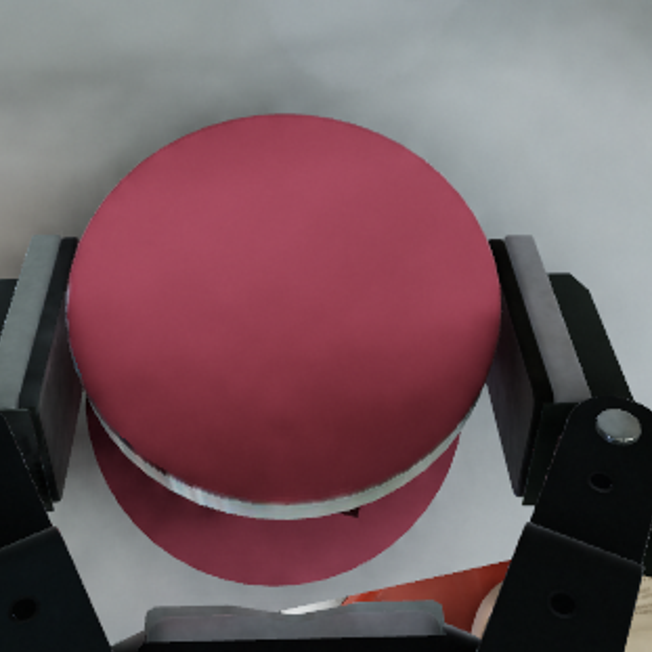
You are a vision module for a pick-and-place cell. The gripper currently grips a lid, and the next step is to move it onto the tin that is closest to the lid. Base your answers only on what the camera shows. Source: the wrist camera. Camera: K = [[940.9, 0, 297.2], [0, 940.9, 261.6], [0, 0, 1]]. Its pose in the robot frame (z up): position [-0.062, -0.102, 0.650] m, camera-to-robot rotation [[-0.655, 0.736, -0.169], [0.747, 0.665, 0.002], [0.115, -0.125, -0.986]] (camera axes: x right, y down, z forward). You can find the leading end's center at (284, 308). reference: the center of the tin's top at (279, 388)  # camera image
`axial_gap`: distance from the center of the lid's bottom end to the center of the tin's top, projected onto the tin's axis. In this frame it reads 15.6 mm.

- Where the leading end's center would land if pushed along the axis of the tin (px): (275, 315)
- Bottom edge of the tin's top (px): (278, 588)
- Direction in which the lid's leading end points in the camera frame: [0.00, 0.48, 0.88]
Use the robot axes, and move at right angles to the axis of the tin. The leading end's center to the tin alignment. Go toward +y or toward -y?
+y
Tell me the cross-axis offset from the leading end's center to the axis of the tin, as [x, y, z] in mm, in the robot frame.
[8.9, 8.9, 0.0]
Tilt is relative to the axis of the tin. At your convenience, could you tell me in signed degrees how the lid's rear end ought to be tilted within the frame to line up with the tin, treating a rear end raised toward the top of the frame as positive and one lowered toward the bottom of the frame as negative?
-21.3°
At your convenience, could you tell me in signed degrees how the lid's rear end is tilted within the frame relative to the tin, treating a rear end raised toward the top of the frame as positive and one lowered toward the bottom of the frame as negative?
+21.3°
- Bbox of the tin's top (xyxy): [85, 201, 465, 586]
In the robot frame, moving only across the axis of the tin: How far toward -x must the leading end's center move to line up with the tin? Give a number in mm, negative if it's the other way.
-8.9
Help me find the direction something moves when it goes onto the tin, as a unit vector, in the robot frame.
[0.00, 0.00, -1.00]
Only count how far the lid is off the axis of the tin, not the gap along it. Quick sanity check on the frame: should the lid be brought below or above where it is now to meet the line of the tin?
Below
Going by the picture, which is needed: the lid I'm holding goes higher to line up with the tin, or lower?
lower
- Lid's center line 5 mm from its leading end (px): (284, 294)
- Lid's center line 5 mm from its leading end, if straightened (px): (287, 306)
